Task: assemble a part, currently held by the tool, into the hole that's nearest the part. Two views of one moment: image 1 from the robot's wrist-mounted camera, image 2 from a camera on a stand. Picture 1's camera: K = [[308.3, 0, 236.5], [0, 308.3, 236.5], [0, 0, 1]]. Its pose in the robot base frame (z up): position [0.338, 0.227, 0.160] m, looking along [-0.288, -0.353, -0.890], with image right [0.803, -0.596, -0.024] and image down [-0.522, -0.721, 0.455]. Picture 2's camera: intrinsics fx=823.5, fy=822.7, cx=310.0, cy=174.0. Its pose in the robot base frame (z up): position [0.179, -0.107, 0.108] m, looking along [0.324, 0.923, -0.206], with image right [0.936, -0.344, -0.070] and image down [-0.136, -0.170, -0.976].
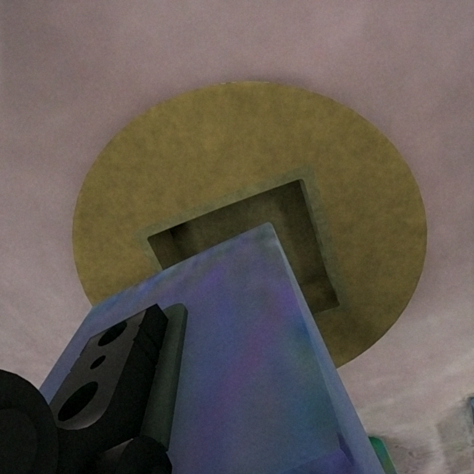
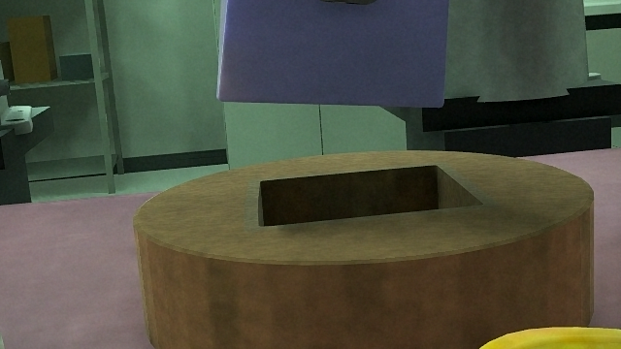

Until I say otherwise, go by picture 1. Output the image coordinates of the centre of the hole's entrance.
[246, 274]
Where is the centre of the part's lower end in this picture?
[218, 337]
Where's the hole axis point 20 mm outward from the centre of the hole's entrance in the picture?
[247, 302]
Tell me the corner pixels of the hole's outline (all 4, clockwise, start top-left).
[140, 235], [302, 177], [341, 309], [205, 346]
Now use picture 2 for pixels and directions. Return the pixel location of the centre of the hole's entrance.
[358, 192]
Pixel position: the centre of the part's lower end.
[318, 103]
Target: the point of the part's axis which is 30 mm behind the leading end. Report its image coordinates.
[321, 16]
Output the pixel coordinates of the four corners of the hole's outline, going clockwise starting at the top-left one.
[255, 180], [436, 164], [486, 206], [258, 226]
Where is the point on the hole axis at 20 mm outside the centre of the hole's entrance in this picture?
[355, 137]
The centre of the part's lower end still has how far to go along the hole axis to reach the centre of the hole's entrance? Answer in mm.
34 mm
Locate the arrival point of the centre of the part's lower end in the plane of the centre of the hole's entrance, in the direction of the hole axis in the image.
[324, 196]
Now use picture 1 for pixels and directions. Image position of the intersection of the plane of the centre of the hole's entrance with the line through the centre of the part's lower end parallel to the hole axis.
[223, 285]
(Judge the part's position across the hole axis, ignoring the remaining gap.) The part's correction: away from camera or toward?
Toward the camera.
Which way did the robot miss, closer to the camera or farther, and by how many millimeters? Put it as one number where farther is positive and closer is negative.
+7 mm
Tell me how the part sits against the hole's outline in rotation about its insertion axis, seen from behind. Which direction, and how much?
Counterclockwise, 4 degrees
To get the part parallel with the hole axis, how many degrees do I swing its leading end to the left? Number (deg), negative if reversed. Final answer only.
-3
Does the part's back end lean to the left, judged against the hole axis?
no
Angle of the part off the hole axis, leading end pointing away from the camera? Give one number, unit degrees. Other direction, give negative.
8
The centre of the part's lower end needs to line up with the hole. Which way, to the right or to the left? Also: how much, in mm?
right, 11 mm
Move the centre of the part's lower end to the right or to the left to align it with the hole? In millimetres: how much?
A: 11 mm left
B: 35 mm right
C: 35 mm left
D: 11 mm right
D
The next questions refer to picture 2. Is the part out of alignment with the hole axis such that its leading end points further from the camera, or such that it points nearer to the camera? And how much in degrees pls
nearer, 6 deg
